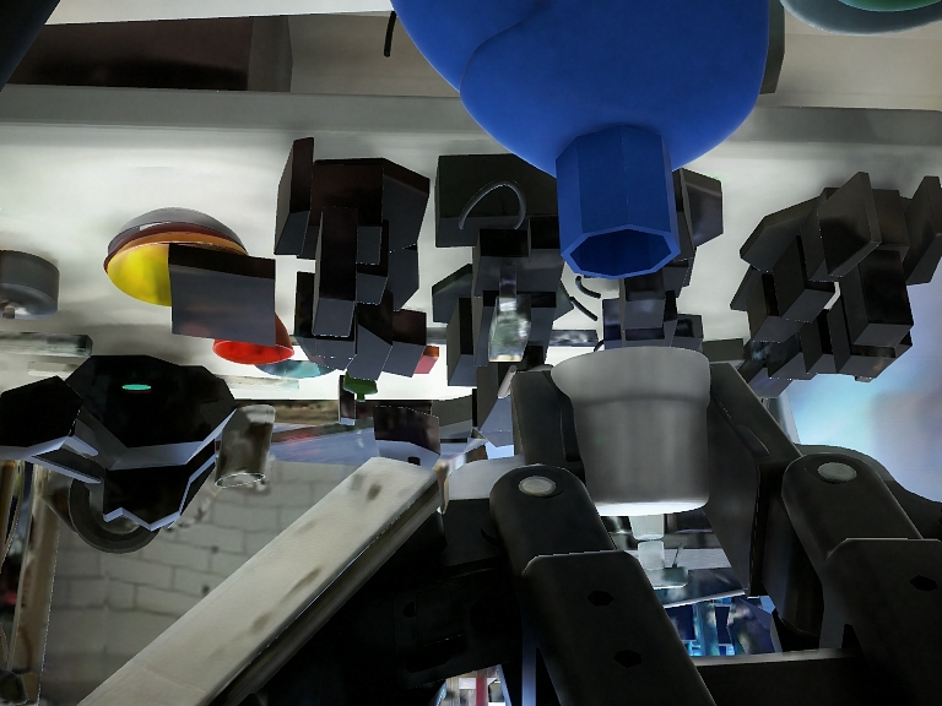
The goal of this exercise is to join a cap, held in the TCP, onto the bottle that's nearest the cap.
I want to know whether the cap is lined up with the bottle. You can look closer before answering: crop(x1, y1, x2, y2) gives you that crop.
crop(370, 100, 850, 580)
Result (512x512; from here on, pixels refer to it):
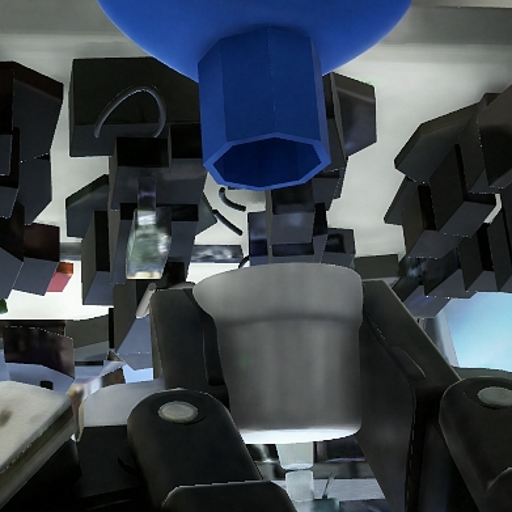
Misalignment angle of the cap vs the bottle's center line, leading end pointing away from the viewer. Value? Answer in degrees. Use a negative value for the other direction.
-7
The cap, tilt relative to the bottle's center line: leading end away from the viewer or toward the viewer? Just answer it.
Toward
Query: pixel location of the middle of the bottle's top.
(267, 163)
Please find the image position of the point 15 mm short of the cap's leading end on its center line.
(283, 382)
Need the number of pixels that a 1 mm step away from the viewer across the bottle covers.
2.9
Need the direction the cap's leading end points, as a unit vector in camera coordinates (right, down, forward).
[-0.04, -0.96, 0.26]
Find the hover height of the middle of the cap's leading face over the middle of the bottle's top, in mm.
20.6
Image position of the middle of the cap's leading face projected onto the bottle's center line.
(276, 284)
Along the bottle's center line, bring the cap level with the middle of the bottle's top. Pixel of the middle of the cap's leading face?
(266, 163)
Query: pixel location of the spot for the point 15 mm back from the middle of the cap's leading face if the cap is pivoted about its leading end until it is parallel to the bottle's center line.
(283, 379)
